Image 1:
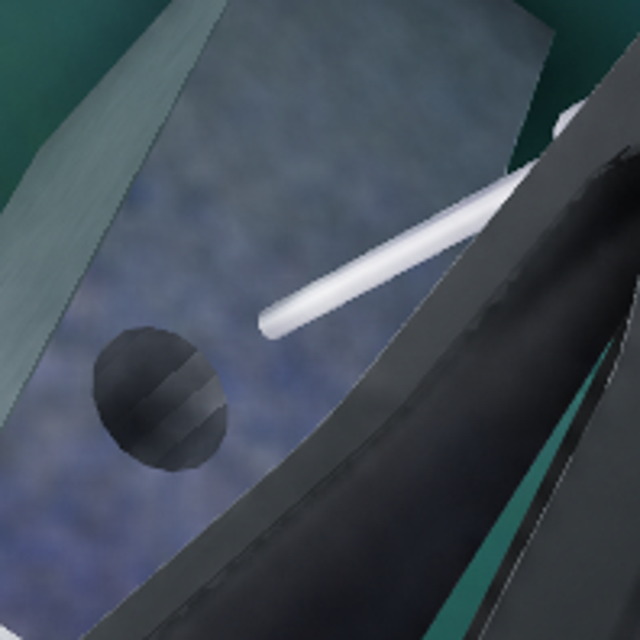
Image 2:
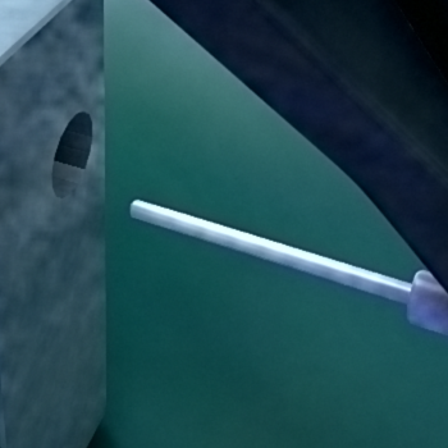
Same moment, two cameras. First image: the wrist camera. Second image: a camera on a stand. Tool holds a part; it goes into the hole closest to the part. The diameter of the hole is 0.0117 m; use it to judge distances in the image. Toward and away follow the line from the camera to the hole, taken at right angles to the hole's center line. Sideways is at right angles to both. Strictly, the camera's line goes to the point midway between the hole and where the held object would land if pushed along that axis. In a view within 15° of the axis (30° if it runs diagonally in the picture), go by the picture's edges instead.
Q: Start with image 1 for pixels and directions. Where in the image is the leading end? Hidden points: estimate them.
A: (267, 325)
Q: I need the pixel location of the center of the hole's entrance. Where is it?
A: (161, 398)
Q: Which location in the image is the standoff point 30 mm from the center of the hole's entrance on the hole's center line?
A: (369, 215)
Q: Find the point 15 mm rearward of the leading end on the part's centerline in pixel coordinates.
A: (386, 260)
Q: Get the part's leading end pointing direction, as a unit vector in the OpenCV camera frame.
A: [-0.57, 0.45, 0.69]
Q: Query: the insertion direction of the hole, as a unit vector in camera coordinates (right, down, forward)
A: [-0.51, 0.57, 0.64]
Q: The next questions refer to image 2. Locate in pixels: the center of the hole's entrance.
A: (73, 154)
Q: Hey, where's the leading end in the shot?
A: (132, 207)
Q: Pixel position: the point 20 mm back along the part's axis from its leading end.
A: (276, 253)
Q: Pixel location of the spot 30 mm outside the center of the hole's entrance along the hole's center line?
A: (290, 215)
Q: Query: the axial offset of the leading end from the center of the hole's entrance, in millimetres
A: 10
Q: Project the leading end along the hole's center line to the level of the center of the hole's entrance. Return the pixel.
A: (64, 187)
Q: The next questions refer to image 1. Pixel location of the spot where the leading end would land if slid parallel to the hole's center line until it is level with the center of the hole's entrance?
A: (204, 380)
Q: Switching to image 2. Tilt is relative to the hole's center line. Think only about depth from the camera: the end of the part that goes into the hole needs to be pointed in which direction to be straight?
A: Toward the camera
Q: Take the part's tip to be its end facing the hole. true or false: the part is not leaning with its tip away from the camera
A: false
